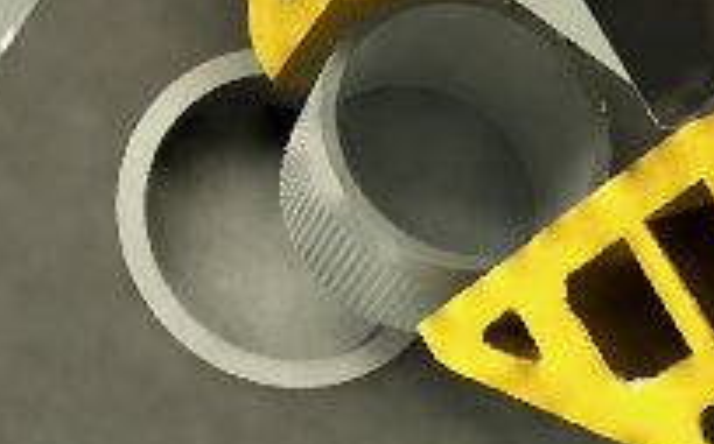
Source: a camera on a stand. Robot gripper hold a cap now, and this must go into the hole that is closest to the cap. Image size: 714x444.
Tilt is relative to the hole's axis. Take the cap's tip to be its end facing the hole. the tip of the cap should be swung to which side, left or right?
left

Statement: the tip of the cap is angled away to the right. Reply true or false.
true

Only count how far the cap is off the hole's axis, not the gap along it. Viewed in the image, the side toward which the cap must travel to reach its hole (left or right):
Left

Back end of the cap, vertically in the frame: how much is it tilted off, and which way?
8°, up
